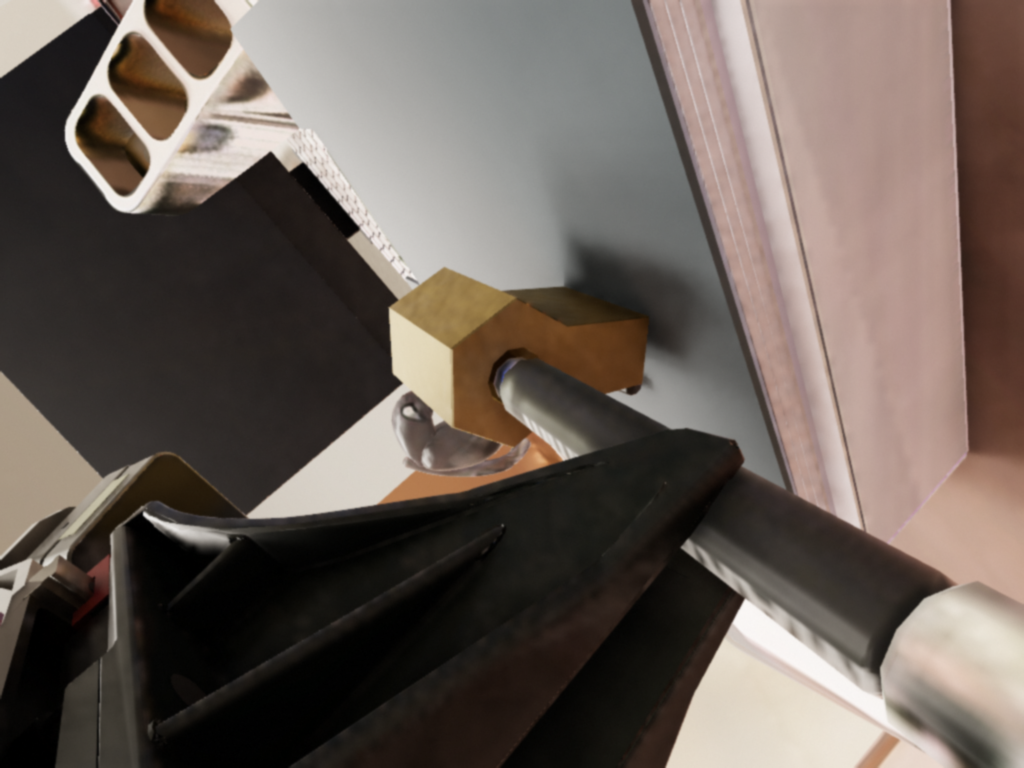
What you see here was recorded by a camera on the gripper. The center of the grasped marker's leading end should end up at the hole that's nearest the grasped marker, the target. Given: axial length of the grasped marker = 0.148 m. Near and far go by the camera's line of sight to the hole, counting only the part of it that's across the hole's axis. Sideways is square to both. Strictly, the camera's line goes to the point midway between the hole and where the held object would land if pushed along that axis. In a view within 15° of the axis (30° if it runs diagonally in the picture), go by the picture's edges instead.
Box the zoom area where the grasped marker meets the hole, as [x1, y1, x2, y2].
[420, 240, 720, 540]
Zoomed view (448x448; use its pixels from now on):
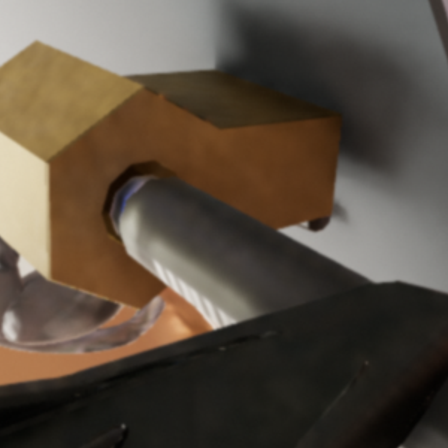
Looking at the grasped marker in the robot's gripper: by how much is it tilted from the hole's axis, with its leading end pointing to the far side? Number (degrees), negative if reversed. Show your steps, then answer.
If it were straight, the grasped marker would be seen about 37° from end-on
It's seen about 29° from end-on
Its rear end leans 37 - 29 = 8° to the near side, so its leading end points to the far side
Answer: 8
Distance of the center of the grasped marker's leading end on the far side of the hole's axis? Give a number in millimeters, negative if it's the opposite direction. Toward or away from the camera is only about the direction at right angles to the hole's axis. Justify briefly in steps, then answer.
Leading end at (140, 207), hole at (142, 204)
Gap along the axis ≈ 3.6 mm
Pushed straight in, it lands at (130, 200)
Its miss has a component of 13.1 px to the near side
Scale that way ≈ 4.51 px/mm
Offset = 13.1 / 4.51 = 2.9 mm
Answer: -2.9
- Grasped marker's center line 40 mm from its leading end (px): (260, 285)
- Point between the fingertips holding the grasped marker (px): (400, 340)
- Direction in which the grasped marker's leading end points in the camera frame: [-0.40, -0.27, 0.88]
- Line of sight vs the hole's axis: 37°
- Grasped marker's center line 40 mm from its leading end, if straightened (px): (288, 301)
